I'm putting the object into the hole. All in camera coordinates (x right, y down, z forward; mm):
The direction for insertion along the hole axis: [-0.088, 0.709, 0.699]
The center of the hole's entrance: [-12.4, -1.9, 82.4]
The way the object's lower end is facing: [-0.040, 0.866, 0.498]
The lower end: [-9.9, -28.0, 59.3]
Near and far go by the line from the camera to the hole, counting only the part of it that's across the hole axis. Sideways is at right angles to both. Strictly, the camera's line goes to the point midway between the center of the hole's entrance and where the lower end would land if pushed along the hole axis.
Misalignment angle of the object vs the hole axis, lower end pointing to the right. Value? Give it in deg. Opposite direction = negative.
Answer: 1
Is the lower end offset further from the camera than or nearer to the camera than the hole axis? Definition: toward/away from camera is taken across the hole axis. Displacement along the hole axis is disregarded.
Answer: Further
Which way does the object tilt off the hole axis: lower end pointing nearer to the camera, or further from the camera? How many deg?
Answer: Nearer, 15°
